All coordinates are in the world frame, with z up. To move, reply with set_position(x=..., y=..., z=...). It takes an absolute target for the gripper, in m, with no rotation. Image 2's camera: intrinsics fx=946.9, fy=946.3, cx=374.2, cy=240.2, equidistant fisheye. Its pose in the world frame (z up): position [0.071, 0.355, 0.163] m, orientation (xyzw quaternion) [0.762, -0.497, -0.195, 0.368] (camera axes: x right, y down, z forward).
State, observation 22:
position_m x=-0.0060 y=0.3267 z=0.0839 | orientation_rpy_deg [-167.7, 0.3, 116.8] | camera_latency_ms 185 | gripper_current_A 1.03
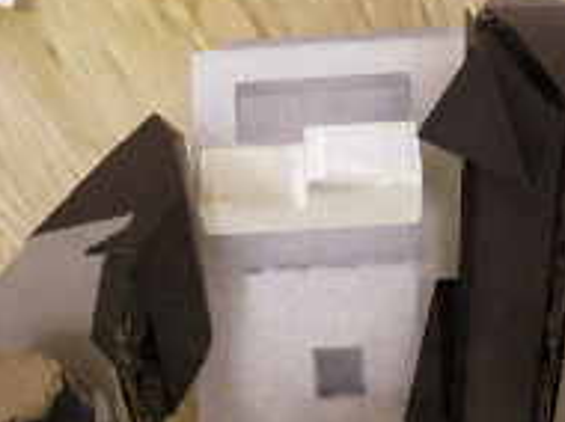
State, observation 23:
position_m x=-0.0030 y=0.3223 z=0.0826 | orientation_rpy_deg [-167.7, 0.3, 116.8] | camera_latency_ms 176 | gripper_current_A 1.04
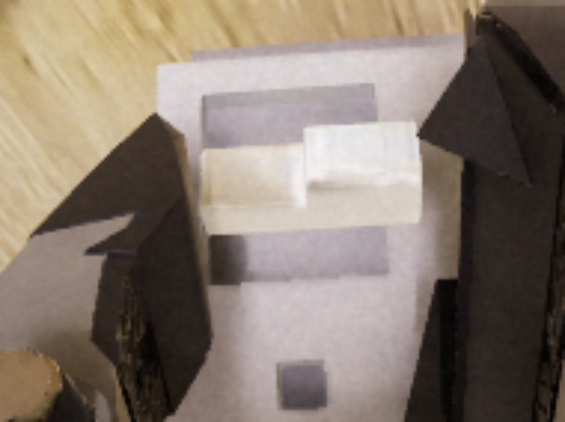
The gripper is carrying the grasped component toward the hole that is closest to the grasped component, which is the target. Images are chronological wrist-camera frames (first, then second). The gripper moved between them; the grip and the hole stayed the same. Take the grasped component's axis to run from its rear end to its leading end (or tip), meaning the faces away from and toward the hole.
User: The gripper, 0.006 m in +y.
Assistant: set_position(x=-0.0030, y=0.3283, z=0.0826)
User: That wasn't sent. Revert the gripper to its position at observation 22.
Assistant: set_position(x=-0.0060, y=0.3267, z=0.0839)
